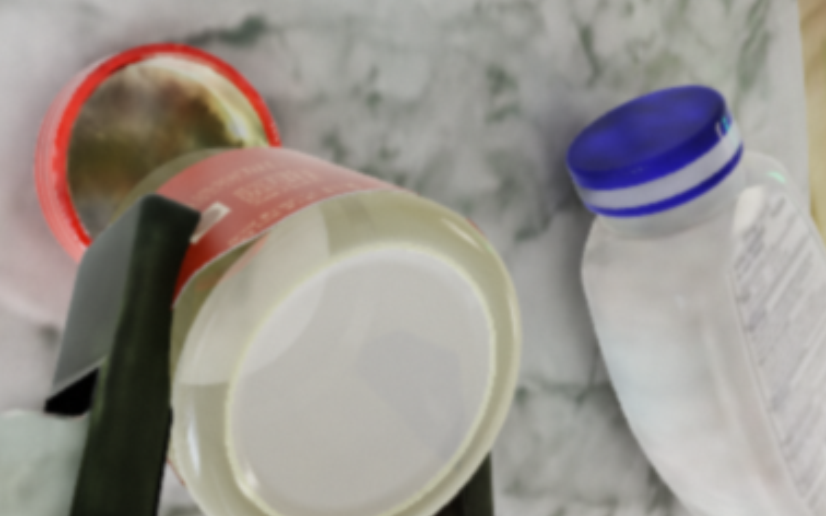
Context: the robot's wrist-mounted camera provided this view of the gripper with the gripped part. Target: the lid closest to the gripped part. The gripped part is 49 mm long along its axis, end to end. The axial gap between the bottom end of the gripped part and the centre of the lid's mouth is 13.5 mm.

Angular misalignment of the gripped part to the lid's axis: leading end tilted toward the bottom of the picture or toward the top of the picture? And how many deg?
Up, 12.5 deg
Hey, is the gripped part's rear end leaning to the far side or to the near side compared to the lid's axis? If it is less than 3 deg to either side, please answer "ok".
Near side
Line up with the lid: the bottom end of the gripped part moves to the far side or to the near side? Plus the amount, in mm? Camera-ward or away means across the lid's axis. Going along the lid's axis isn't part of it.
Near side, 1.5 mm
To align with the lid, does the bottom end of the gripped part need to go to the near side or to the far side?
Near side
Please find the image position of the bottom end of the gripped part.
[220, 270]
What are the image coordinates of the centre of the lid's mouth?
[180, 170]
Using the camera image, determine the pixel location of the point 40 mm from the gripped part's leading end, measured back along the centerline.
[336, 367]
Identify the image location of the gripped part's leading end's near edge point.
[96, 266]
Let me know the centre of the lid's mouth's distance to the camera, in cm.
13.8 cm
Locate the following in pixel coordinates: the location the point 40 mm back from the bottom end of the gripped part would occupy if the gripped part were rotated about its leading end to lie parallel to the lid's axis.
[372, 295]
